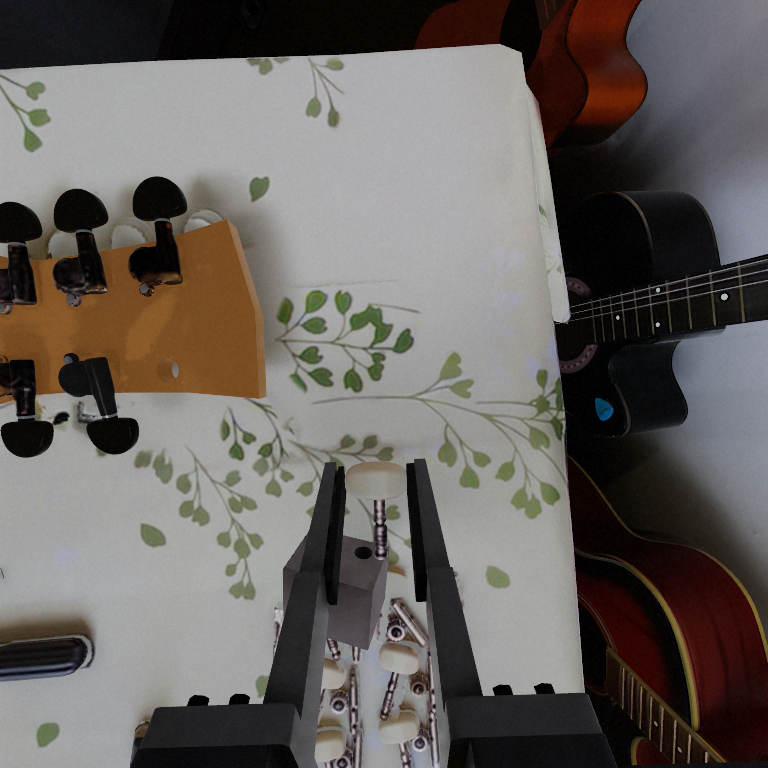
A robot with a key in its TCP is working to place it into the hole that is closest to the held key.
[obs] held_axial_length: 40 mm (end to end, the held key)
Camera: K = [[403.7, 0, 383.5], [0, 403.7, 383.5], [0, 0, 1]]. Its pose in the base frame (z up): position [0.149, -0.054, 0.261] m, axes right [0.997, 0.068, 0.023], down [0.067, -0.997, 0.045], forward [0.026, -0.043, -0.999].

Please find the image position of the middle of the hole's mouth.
(363, 552)

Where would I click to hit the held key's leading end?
(381, 555)

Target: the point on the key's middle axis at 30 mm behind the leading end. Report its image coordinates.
(378, 486)

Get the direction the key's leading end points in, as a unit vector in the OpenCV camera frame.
[0.04, 0.97, 0.25]

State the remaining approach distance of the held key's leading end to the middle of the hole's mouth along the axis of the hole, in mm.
4 mm

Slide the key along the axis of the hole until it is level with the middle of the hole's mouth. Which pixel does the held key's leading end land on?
(380, 563)

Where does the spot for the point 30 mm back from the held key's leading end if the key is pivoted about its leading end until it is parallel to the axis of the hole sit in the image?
(386, 489)

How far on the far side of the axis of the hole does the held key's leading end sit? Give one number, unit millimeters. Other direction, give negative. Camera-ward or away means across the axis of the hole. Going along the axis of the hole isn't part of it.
-5

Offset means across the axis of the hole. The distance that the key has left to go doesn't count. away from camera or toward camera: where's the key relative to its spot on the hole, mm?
toward camera, 5 mm

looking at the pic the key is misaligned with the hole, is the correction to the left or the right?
to the left

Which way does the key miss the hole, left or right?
right

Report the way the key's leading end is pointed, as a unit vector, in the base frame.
[0.11, -0.97, -0.20]

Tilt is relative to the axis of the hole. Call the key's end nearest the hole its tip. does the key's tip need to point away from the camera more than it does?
yes

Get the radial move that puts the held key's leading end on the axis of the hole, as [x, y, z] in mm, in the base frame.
[-7.0, 1.5, -5.2]

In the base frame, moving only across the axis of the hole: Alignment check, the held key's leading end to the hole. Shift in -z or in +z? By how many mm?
-z, 5 mm

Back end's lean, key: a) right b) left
b

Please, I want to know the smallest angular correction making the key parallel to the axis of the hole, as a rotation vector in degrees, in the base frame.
[4, 2, -6]

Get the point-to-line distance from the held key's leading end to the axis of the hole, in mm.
9 mm

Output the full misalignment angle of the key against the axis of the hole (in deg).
7°
